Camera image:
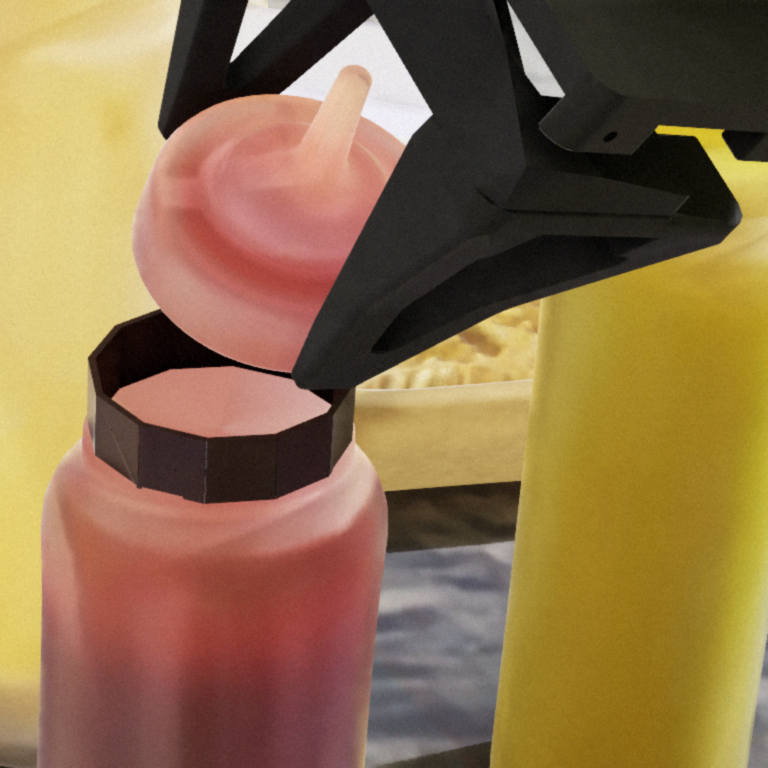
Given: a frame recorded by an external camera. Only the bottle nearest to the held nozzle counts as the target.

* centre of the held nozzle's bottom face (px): [280, 257]
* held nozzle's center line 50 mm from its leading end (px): [353, 87]
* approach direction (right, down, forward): [-0.07, 0.85, 0.52]
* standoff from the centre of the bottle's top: 0.021 m
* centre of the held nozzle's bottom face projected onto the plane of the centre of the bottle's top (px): [274, 356]
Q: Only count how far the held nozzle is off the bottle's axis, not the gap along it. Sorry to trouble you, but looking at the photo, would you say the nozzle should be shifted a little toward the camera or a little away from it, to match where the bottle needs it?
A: toward
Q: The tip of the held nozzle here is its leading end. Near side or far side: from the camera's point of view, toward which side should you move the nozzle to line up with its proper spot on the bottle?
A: Near side
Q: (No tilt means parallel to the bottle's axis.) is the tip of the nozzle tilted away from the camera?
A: yes
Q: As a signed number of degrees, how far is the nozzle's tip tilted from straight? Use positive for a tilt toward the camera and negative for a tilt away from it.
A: -23°
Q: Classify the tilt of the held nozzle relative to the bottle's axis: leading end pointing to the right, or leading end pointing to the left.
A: left
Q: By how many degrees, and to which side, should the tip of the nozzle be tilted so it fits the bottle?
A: 12° to the right
